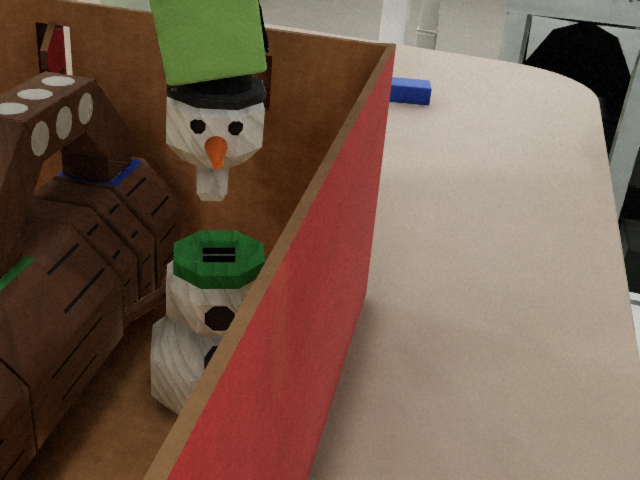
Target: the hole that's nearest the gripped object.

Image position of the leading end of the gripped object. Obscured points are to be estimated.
[211, 196]
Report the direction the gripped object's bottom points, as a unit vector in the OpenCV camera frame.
[-0.11, 0.87, 0.48]
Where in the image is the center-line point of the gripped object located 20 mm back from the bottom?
[214, 126]
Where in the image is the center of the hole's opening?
[219, 251]
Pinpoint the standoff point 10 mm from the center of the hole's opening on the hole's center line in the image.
[219, 219]
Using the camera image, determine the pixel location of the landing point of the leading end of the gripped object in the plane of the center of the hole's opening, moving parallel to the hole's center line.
[210, 251]
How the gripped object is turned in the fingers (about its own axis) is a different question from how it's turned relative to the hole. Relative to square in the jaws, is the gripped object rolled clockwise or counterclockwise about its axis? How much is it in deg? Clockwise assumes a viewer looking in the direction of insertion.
1° clockwise
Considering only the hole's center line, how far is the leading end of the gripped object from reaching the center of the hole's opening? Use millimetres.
16.8 mm
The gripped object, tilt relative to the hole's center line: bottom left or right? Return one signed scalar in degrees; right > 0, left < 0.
-2
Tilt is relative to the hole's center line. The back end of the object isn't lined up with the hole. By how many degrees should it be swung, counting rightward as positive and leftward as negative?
-2°
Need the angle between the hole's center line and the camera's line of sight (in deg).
60
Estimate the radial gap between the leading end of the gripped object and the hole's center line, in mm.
2.5
